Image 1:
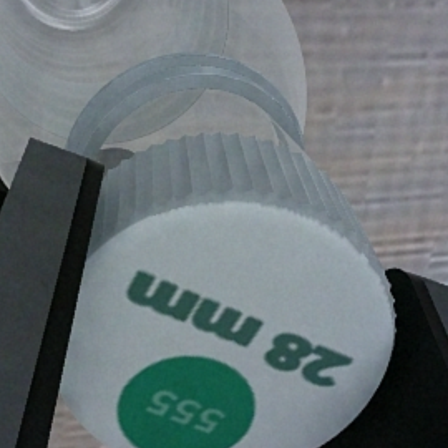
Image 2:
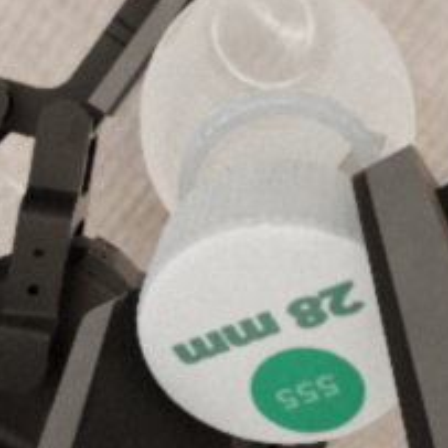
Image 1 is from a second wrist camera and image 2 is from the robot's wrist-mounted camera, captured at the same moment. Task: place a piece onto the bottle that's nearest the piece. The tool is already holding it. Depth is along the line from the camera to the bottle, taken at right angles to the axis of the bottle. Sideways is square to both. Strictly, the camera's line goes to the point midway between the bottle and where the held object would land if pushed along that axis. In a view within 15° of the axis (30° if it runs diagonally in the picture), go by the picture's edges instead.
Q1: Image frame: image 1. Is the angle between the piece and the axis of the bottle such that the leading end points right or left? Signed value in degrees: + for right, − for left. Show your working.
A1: Leading end at (211, 272)
10 mm back along its center line: (221, 332)
If it were straight, that would be at (238, 329)
The difference has a component of 16.4 px left
At about 11.17 px/mm, that's 16.4 / 11.17 = 1.5 mm
Its back end leans asin(1.5 / 10) = 9° that way, so its leading end points right
Answer: 9
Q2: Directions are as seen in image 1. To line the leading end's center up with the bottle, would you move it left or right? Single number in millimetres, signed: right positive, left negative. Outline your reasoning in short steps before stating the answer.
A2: Leading end at (211, 272), bottle at (218, 238)
Gap along the axis ≈ 5.2 mm
Pushed straight on, it lands at (199, 248)
Its miss has a component of 21.5 px left
Scale that way ≈ 9.22 px/mm
Offset = 21.5 / 9.22 = 2.3 mm
Answer: 2.3
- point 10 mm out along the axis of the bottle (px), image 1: (244, 286)
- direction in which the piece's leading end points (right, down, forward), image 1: [-0.04, -0.44, 0.89]
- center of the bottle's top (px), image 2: (285, 236)
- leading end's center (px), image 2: (283, 271)
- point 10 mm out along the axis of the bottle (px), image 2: (287, 272)
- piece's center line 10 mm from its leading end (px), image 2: (278, 325)
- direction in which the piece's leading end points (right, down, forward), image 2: [0.08, -0.44, 0.89]
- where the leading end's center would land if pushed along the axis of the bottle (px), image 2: (283, 252)
